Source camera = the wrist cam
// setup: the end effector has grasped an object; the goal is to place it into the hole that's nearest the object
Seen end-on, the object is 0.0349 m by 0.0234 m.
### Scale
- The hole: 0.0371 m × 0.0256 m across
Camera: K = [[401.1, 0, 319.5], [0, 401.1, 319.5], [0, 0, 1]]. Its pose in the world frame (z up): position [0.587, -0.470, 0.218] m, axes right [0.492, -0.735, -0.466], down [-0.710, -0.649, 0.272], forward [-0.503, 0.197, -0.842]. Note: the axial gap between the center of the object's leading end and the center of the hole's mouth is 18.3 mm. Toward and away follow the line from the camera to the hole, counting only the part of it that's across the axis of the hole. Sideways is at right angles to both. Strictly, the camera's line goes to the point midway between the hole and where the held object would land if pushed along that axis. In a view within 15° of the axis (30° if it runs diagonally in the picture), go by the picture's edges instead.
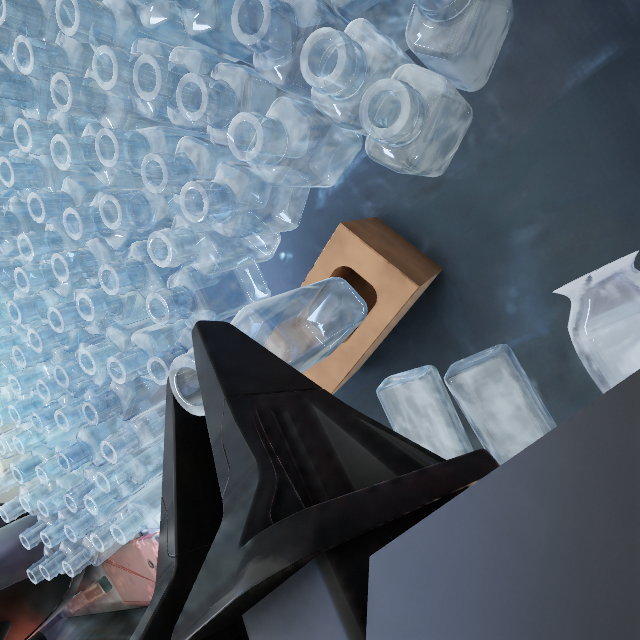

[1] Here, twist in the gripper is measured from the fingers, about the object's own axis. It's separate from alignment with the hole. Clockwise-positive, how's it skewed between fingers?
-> +4°

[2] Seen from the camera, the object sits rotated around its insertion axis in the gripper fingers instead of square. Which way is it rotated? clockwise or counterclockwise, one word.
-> clockwise
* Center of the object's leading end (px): (333, 315)

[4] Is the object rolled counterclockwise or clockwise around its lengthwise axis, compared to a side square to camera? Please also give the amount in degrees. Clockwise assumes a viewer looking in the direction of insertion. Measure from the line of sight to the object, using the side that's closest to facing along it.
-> Counterclockwise, 19°
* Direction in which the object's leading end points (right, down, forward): [0.51, -0.25, 0.83]
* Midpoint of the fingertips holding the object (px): (199, 350)

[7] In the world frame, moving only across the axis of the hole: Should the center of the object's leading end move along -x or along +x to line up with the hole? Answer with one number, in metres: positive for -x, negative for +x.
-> 0.0034
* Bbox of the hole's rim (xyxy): [308, 266, 376, 343]
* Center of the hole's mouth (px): (340, 306)
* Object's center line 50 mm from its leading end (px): (261, 351)

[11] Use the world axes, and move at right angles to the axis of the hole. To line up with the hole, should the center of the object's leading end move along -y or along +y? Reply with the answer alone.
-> +y

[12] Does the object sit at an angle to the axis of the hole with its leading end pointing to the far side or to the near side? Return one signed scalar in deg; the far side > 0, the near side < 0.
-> -1

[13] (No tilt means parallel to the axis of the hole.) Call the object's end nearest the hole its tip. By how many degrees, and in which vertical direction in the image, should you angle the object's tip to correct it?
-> 2° up

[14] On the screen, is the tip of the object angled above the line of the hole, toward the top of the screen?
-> No

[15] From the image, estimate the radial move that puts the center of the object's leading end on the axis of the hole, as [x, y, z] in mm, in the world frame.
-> [-3.4, 3.4, 0.0]

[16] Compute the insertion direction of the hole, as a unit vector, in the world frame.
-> [0.00, 0.00, -1.00]

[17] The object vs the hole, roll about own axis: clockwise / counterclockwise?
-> Clockwise

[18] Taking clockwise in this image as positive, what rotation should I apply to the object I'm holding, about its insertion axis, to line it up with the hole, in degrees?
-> -6°

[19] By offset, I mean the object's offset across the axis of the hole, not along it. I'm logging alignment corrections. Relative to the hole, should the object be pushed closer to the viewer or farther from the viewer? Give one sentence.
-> It should be pushed farther from the viewer.

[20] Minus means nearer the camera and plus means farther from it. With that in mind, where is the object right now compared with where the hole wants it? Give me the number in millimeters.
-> -4.4 mm
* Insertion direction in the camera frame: [0.47, -0.27, 0.84]
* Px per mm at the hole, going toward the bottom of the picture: 2.1
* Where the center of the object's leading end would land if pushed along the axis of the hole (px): (349, 305)

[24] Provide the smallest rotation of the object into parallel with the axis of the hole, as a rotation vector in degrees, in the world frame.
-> [3, 1, 0]
